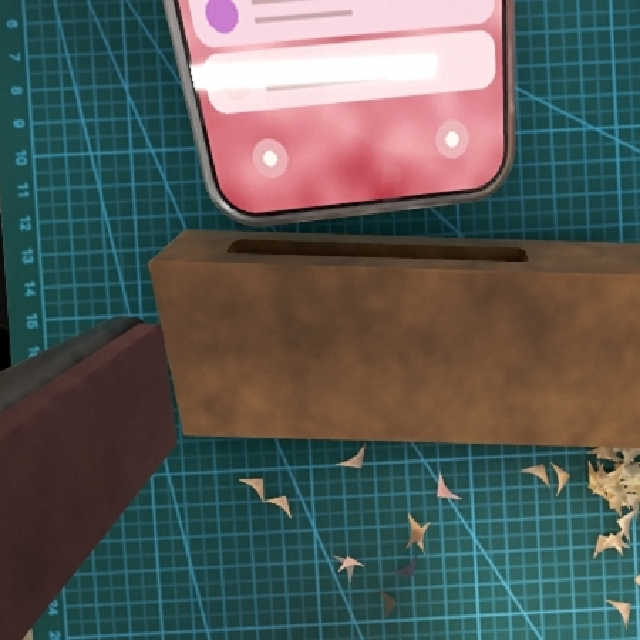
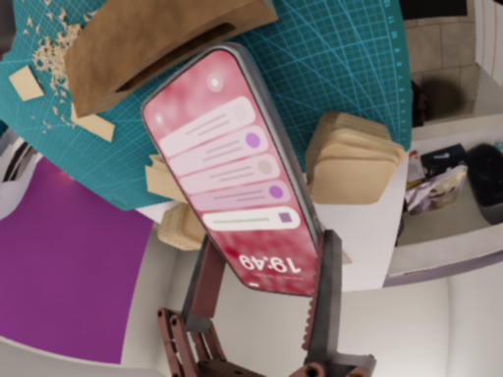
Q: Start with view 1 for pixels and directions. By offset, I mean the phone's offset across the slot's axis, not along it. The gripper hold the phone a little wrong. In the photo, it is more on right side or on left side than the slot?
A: Left side
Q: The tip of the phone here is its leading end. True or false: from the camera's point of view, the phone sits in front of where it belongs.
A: False
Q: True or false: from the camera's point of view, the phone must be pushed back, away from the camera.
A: False
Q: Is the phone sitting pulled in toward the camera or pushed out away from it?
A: Pushed out away from the camera, 2.6 mm.
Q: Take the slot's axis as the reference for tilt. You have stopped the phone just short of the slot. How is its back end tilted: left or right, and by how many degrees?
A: Left, 6°
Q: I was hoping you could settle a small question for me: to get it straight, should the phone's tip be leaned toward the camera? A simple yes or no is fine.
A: No
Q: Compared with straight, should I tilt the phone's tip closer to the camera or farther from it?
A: Farther from the camera.
